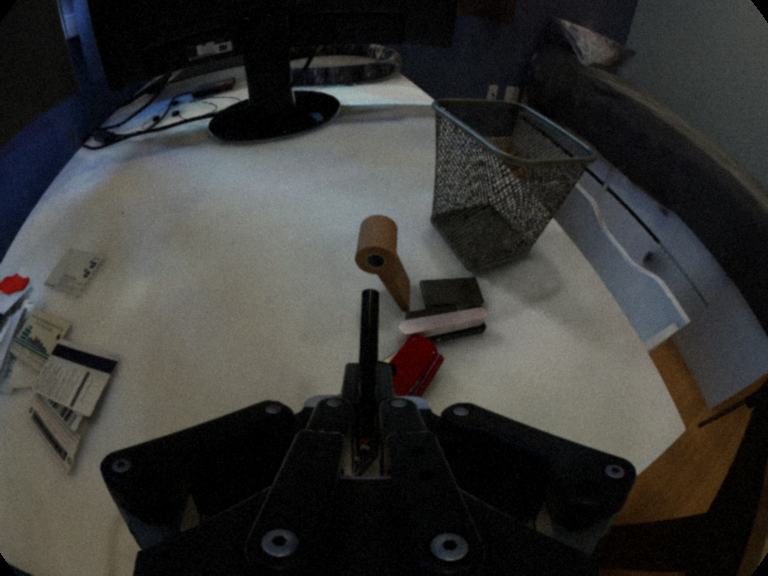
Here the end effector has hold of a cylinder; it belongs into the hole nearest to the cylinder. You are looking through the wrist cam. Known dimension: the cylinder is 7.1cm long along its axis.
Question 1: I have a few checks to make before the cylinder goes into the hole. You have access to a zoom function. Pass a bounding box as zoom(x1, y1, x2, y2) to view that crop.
zoom(300, 200, 470, 370)
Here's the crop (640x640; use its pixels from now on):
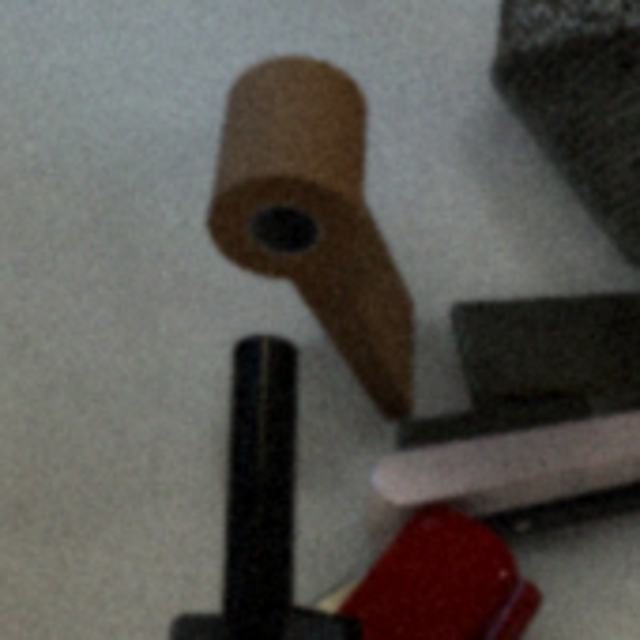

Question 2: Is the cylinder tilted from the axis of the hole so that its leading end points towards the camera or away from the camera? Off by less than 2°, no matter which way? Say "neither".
towards
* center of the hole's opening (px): (284, 230)
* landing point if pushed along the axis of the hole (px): (280, 200)
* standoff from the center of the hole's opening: 27.4 mm

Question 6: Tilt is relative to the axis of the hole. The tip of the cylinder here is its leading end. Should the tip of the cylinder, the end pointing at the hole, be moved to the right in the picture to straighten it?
Yes

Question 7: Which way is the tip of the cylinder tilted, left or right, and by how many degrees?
Left, 4 degrees
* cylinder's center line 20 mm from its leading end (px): (261, 490)
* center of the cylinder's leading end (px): (265, 348)
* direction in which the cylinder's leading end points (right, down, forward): [0.01, -0.90, 0.44]

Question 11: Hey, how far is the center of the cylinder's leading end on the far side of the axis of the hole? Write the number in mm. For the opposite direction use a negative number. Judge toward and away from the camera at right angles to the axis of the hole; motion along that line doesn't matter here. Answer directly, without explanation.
-6.4

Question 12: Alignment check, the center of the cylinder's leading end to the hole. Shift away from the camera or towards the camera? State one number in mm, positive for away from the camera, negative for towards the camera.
6.4
